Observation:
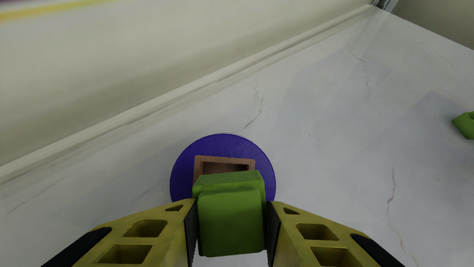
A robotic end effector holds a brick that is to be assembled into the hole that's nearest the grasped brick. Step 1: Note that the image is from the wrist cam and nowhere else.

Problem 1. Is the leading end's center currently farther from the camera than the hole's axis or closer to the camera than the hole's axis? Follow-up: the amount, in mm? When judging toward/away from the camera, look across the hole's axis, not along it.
2.2 mm closer

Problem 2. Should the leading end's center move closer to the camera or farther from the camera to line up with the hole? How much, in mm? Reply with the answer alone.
2.2 mm farther

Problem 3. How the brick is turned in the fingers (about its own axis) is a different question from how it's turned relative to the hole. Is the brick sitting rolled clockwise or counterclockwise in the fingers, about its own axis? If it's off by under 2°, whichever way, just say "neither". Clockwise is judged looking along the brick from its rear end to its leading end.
Counterclockwise

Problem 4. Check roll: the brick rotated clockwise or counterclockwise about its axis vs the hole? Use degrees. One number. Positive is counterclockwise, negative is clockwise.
+9.7

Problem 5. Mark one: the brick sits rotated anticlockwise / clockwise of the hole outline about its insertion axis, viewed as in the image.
anticlockwise

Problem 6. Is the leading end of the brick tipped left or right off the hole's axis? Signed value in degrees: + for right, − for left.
+0.5

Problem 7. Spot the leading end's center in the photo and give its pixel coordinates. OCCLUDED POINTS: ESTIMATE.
[231, 201]

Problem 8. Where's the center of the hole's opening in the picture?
[223, 187]

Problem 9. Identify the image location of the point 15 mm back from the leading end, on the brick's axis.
[231, 214]

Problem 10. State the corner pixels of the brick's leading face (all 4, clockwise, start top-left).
[199, 175], [258, 169], [263, 227], [205, 233]

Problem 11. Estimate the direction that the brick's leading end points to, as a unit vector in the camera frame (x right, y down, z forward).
[-0.02, -0.05, 1.00]

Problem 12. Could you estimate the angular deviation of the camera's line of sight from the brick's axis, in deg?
21.9

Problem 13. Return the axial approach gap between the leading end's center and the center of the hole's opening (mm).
28.7

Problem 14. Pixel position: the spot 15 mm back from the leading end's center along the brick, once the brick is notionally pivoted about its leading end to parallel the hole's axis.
[231, 214]

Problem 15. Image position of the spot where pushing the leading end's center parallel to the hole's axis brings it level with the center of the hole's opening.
[231, 184]
